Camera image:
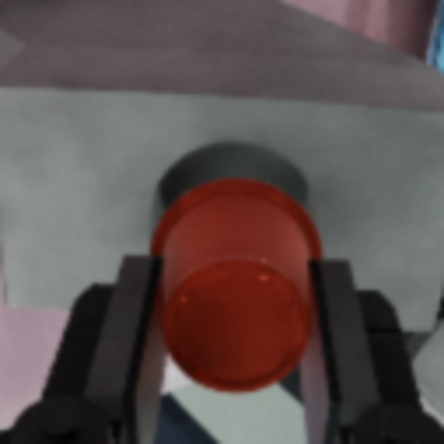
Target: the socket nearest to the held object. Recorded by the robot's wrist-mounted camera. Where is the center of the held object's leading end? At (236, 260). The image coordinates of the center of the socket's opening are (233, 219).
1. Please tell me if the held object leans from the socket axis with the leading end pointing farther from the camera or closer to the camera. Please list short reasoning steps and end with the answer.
If it were straight, the held object would be seen about 30° from end-on
It's seen about 20° from end-on
Its back end leans 30 - 20 = 10° closer to the camera, so its leading end points farther from the camera
Answer: Farther
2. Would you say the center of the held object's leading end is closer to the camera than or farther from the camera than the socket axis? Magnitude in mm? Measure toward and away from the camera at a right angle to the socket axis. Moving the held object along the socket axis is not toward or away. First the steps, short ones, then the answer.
Leading end at (236, 260), socket at (233, 219)
Gap along the axis ≈ 15.9 mm
Pushed straight in, it lands at (236, 220)
Its miss has a component of 1.2 px farther from the camera
Scale that way ≈ 4.49 px/mm
Offset = 1.2 / 4.49 = 0.3 mm
Answer: Farther, 0.3 mm
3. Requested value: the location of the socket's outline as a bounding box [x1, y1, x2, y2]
[150, 141, 316, 289]
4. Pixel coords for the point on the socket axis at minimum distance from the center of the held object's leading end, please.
(232, 259)
